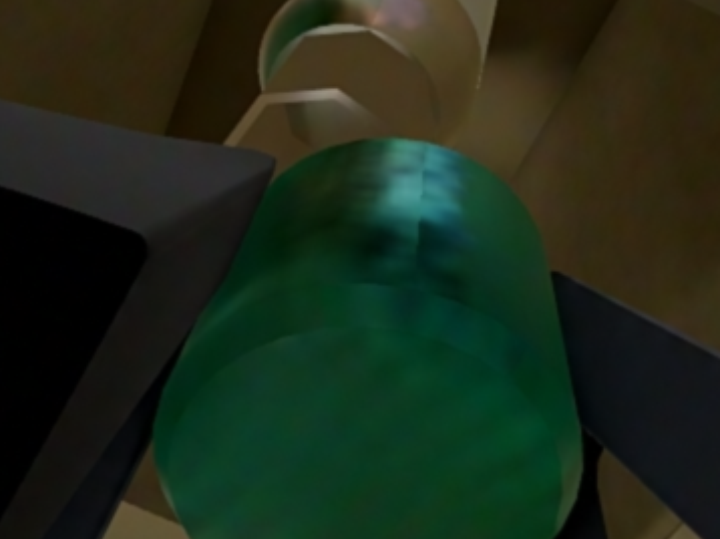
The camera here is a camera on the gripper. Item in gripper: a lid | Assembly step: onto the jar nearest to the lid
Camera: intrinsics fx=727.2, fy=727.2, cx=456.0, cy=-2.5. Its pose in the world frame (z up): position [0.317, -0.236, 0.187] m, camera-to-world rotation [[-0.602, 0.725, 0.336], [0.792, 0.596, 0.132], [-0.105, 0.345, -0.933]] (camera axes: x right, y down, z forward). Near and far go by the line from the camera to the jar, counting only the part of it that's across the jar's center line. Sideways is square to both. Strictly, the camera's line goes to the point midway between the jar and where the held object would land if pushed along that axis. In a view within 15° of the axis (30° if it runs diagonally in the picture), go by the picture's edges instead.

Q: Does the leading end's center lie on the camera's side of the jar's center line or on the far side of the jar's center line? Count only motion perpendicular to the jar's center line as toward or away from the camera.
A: Camera's side
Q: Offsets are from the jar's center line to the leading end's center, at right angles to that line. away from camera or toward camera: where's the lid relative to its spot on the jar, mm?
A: toward camera, 8.4 mm
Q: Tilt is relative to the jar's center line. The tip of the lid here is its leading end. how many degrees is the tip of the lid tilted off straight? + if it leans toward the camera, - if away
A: -6°
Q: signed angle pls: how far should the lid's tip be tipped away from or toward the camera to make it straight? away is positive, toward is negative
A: -6°
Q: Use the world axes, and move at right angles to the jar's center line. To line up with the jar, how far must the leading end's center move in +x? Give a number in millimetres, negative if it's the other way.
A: 11.7
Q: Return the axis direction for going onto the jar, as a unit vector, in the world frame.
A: [0.00, 0.00, -1.00]
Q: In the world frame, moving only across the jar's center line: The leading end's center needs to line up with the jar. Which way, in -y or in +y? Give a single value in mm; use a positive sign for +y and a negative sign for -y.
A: -9.3
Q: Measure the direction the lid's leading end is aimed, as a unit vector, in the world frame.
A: [0.12, -0.06, -0.99]
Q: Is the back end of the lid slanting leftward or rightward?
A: It slants rightward.
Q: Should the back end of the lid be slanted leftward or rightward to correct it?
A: It should be slanted leftward.
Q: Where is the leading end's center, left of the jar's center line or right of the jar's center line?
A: Right
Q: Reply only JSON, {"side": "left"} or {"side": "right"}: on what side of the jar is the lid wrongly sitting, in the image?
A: {"side": "right"}
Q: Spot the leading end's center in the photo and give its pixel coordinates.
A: (393, 278)
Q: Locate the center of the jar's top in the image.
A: (317, 174)
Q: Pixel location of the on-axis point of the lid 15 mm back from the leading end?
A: (381, 399)
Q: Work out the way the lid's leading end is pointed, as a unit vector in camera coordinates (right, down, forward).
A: [-0.02, -0.29, 0.96]
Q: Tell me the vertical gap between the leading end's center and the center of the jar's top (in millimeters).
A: 22.2
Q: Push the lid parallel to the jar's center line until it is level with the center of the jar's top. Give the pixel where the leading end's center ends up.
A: (424, 157)
